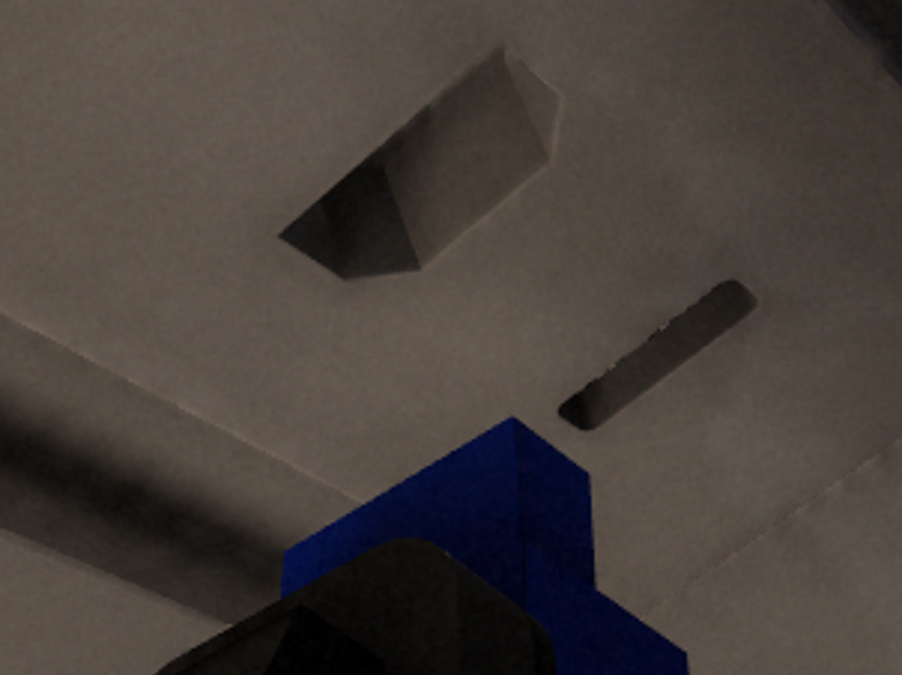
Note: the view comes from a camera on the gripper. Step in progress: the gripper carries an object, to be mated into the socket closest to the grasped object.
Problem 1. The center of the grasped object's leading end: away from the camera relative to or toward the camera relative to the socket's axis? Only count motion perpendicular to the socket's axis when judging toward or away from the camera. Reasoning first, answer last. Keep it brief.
Leading end at (446, 523), socket at (436, 182)
Gap along the axis ≈ 28.2 mm
Pushed straight in, it lands at (326, 177)
Its miss has a component of 44.1 px toward the camera
Scale that way ≈ 11.92 px/mm
Offset = 44.1 / 11.92 = 3.7 mm
Final answer: Toward
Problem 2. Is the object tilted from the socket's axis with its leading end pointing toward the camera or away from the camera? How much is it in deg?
Away, 4°
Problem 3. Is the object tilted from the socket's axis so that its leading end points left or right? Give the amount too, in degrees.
Right, 15°
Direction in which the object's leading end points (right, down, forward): [0.00, -0.80, 0.60]
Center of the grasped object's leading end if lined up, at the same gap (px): (570, 520)
